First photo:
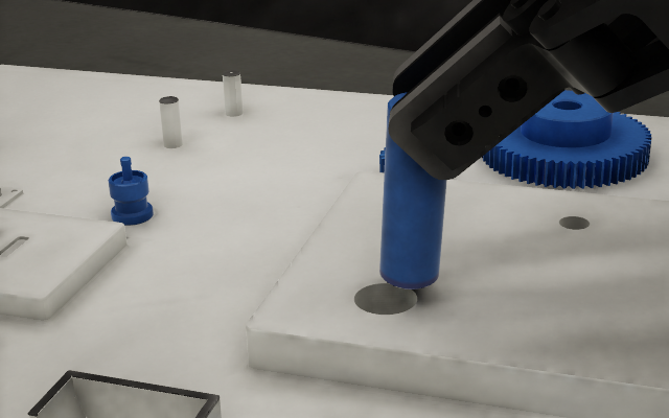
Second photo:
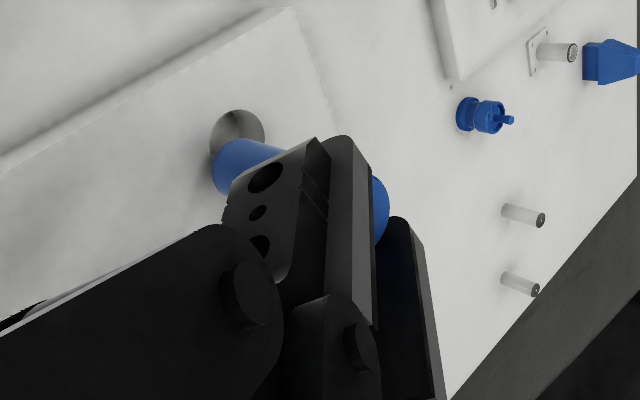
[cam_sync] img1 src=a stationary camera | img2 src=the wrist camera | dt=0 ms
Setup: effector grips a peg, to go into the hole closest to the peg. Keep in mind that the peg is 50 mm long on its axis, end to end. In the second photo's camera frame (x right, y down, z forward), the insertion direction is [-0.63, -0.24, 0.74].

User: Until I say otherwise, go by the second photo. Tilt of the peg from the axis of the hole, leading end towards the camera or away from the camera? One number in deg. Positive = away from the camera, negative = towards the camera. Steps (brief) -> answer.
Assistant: Leading end at (240, 168)
10 mm back along its center line: (257, 176)
If it were straight, that would be at (261, 177)
The difference has a component of 3.7 px towards the camera
At about 3.4 px/mm, that's 3.7 / 3.4 = 1.1 mm
Its tail end leans asin(1.1 / 10) = 6° that way, so its leading end points away from the camera
Answer: 6
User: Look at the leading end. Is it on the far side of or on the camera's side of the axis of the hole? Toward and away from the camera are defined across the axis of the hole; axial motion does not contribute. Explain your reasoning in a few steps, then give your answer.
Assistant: The second photo: leading end at (240, 168), hole at (238, 141)
The first photo: leading end at (409, 273), hole at (385, 298)
Let g be the gap along the axis, d the offset away from the second photo's camera, and s the offset downward in the second photo
s ≈ 6.6 mm
In the second photo it looks 2.5 mm out along the axis: 0.53 g + 0.85 d - 0.04 s = 2.5
In the first photo it looks 6.7 mm out along the axis: 0.86 g + 0.46 d + 0.21 s = 6.7
Solving: g = 6.7 mm, d = -0.9 mm
Answer: Camera's side
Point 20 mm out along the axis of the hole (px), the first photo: (385, 232)
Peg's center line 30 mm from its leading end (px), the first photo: (415, 176)
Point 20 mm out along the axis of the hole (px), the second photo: (281, 155)
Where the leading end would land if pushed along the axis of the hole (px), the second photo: (227, 164)
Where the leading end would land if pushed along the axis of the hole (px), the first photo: (409, 294)
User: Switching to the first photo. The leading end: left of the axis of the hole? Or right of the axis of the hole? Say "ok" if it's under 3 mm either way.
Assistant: Right
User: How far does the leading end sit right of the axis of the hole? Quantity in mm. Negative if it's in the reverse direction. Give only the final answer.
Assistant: 6.4
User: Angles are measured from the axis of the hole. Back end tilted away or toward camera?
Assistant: toward
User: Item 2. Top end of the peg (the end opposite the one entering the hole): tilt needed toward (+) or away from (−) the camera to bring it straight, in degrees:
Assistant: -6°
